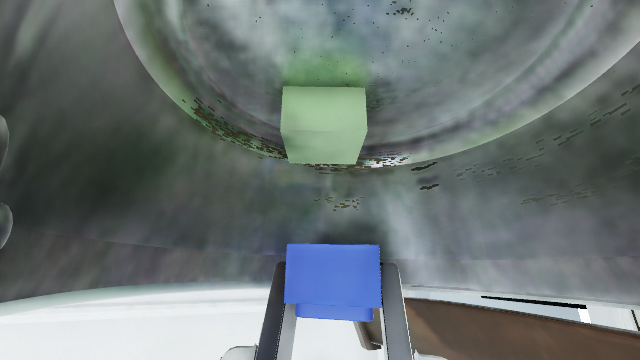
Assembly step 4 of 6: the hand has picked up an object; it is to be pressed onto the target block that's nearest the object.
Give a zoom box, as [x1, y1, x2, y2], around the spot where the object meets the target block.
[210, 80, 460, 330]
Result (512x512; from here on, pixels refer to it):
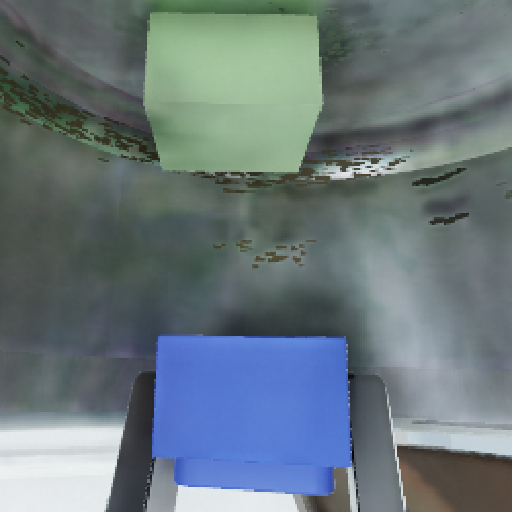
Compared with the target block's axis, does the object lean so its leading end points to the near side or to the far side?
near side
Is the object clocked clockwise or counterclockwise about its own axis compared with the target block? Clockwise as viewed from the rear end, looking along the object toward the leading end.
counterclockwise
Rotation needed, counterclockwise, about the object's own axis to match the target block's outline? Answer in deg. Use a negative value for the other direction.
-11
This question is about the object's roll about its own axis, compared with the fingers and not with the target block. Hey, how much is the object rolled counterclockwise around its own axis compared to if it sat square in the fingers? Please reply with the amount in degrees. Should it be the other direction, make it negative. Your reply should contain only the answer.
2
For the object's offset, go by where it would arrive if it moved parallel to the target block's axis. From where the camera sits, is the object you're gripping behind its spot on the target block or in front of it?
Behind
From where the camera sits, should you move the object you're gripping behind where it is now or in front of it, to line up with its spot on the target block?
In front
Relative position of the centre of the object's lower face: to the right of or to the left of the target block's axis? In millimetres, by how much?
right, 5 mm
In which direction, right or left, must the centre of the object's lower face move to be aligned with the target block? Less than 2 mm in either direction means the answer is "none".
left
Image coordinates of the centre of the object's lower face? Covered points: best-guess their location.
[259, 339]
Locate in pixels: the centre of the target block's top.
[231, 143]
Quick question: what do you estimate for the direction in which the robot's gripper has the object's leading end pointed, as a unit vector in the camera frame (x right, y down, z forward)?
[0.02, -0.96, 0.28]
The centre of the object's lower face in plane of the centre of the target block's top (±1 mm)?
no
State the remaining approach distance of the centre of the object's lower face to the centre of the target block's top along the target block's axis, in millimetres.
38 mm
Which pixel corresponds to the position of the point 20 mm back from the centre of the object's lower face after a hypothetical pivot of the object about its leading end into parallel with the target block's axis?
[261, 453]
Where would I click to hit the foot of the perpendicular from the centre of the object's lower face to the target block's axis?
[230, 335]
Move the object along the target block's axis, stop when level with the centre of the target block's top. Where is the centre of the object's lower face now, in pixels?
[257, 159]
